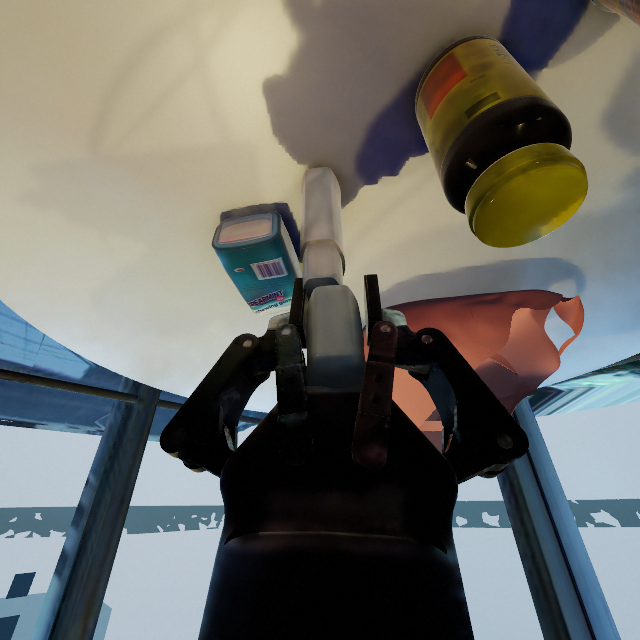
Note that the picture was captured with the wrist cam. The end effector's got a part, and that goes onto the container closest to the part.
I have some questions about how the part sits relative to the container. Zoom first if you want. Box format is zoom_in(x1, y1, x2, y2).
zoom_in(270, 270, 460, 460)
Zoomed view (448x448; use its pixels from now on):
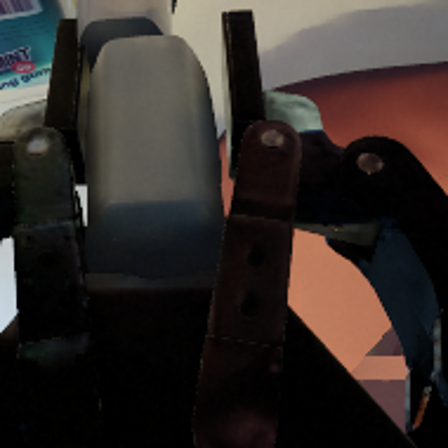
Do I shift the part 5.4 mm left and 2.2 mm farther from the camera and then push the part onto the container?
No. Swing the part's tail end 10° farther from the camera, pivoting on its leading end. Then make that move, and slide it straight on.
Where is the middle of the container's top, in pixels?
(126, 70)
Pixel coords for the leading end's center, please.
(149, 107)
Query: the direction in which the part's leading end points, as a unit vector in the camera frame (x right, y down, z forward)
[-0.01, -0.75, 0.67]
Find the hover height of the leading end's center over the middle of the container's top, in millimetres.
12.5 mm
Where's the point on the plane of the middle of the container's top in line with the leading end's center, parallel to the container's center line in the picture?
(148, 64)
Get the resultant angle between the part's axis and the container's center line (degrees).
10°
